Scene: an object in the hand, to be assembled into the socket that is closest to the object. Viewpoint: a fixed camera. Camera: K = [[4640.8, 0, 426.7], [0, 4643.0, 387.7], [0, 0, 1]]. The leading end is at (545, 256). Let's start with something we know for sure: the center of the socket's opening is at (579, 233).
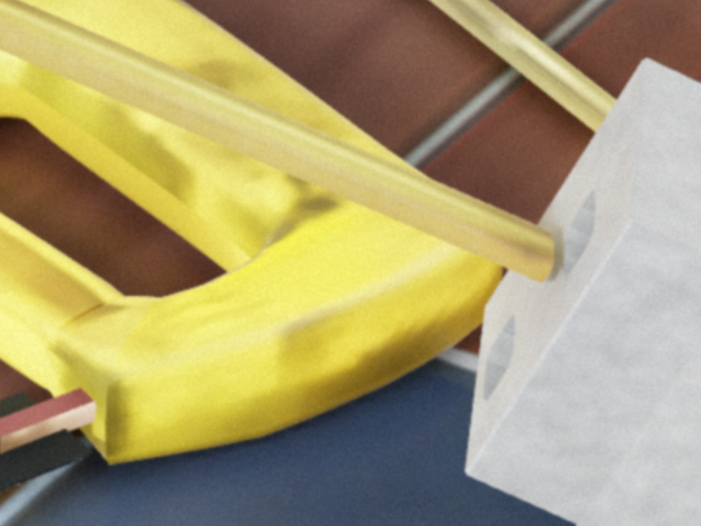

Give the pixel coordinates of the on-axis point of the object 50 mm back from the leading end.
(250, 130)
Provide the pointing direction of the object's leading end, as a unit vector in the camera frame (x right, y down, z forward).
[0.88, 0.37, 0.31]
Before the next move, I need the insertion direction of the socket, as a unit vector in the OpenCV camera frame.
[0.89, 0.40, 0.21]
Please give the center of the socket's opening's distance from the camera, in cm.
69.6 cm
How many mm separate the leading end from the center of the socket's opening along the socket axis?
2.1 mm
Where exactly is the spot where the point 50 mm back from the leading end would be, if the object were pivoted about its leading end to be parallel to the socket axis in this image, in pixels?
(247, 119)
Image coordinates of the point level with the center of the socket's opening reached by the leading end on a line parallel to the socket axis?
(558, 262)
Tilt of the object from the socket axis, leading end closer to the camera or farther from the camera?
farther
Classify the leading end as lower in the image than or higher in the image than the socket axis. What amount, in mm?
lower, 5.3 mm
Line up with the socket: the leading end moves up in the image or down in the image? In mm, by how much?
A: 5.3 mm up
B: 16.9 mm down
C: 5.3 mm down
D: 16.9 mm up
A
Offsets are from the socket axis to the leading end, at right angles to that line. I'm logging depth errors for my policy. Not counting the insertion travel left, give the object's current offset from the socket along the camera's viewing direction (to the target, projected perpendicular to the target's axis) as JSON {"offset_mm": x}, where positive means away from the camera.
{"offset_mm": 5.0}
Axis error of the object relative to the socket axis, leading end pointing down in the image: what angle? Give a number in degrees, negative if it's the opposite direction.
-1
